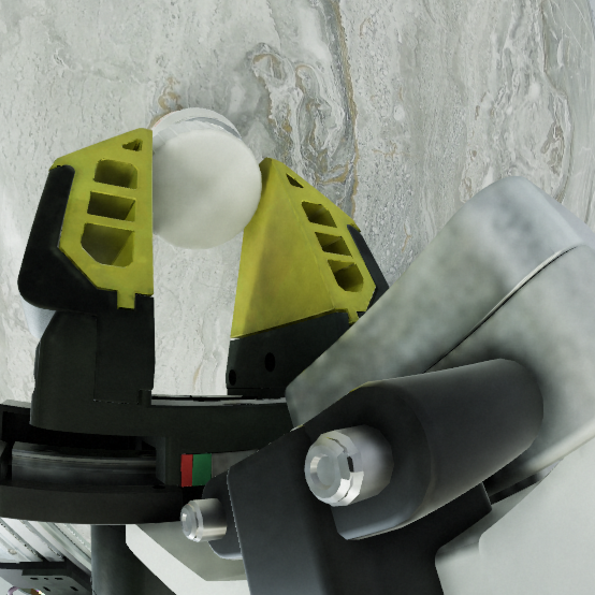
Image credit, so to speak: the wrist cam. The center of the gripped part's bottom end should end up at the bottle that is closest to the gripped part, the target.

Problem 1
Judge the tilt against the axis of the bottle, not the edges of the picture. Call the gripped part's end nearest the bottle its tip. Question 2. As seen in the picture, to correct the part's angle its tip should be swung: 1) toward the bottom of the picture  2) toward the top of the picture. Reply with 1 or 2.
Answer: 1
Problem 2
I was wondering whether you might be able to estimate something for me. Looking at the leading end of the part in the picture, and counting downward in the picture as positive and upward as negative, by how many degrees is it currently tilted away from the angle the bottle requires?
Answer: -7°
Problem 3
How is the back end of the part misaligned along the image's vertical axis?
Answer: Tilted down
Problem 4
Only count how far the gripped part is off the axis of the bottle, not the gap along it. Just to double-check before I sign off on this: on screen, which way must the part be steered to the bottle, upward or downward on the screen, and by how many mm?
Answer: Upward, 3.9 mm
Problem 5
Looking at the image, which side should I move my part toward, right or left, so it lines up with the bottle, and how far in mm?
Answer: Right, 5.5 mm
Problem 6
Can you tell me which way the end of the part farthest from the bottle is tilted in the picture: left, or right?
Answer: Right
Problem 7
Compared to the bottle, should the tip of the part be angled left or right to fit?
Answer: Right.
